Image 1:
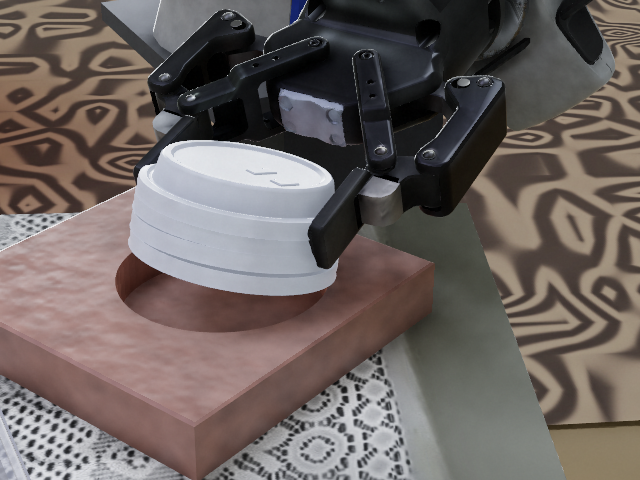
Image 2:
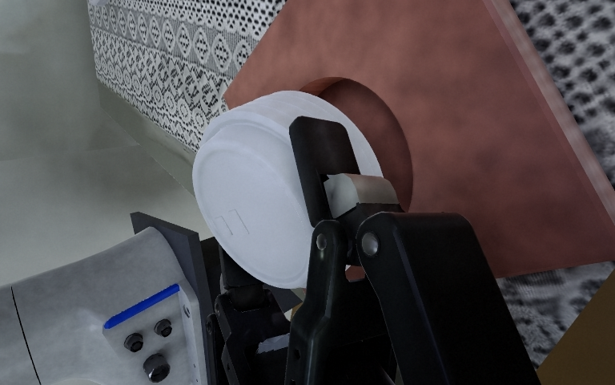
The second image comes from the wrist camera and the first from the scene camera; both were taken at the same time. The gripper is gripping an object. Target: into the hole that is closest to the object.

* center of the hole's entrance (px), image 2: (330, 171)
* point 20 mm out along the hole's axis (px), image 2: (299, 179)
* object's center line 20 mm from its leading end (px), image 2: (278, 199)

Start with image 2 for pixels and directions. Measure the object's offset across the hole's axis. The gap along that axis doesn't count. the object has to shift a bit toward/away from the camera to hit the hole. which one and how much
toward, 7 mm

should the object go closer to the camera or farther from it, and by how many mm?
closer to the camera, 7 mm

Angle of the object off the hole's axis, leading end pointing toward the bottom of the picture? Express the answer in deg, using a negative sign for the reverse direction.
-16
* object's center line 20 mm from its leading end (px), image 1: (241, 209)
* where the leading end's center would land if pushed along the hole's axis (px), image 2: (321, 174)
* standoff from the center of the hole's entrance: 11 mm
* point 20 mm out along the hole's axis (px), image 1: (221, 230)

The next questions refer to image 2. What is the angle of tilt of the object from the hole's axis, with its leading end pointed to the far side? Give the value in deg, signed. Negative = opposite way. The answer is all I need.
3
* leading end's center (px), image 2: (305, 178)
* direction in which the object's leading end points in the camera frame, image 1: [-0.18, 0.95, 0.27]
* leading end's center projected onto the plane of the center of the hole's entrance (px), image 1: (233, 281)
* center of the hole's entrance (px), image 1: (223, 275)
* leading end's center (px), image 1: (232, 258)
